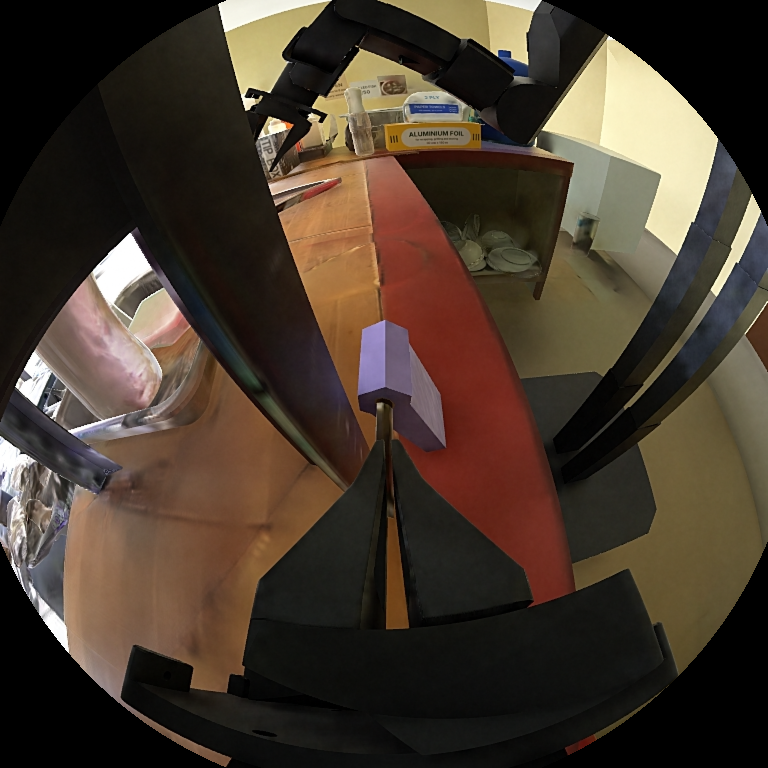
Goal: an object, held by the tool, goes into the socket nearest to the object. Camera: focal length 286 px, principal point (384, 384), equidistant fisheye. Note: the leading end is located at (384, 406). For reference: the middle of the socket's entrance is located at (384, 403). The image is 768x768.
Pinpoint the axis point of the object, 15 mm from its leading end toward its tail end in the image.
(384, 436)

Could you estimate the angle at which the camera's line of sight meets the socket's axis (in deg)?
59 deg

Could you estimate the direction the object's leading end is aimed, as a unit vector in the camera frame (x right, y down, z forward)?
[0.00, -0.80, 0.60]

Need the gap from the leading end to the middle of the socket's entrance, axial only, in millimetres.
2.8 mm

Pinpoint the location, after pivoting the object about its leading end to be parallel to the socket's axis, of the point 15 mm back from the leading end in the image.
(384, 436)

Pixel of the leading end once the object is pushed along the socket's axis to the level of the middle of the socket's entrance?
(384, 401)

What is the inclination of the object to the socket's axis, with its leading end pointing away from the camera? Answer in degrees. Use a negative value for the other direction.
2

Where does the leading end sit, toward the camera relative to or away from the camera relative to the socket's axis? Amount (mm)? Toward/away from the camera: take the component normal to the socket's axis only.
toward, 2.1 mm

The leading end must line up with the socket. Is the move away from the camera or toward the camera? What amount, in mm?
away, 2.1 mm

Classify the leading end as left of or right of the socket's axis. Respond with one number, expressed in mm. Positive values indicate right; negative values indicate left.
-0.1
